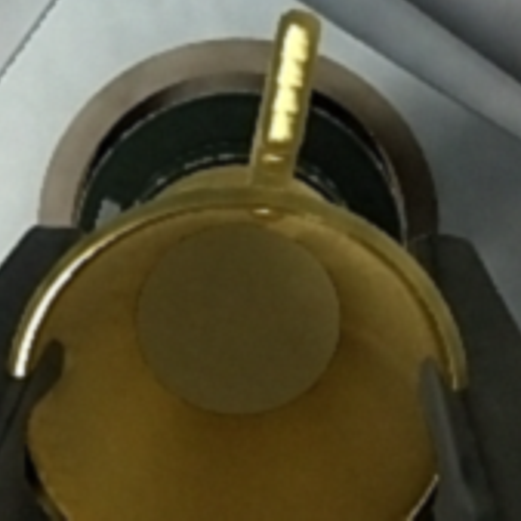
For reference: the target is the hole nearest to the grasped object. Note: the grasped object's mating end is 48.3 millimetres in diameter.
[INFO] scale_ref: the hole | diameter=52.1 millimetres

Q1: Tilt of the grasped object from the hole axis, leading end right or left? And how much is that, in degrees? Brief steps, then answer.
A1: Leading end at (239, 250)
50 mm back along its center line: (238, 303)
If it were straight, that would be at (240, 348)
The difference has a component of 1.4 px left
At about 9.57 px/mm, that's 1.4 / 9.57 = 0.1 mm
Its back end leans asin(0.1 / 50) = 0° that way
=> 0°
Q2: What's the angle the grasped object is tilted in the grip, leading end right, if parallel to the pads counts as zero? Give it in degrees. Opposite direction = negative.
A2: -1
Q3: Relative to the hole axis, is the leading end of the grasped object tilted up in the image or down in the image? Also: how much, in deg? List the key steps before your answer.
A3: Leading end at (239, 250)
50 mm back along its center line: (238, 303)
If it were straight, that would be at (240, 348)
The difference has a component of 44.1 px up in the image
At about 8.66 px/mm, that's 44.1 / 8.66 = 5.1 mm
Its back end leans asin(5.1 / 50) = 6° that way, so its leading end points down in the image
=> 6° down
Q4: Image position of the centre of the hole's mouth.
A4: (238, 232)
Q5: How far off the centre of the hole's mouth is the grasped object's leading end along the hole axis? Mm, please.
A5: Unclear when looking along the axis: about 0 to 15 mm. A side view would settle it.
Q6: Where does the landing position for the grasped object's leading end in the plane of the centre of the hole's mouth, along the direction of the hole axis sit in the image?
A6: (239, 234)
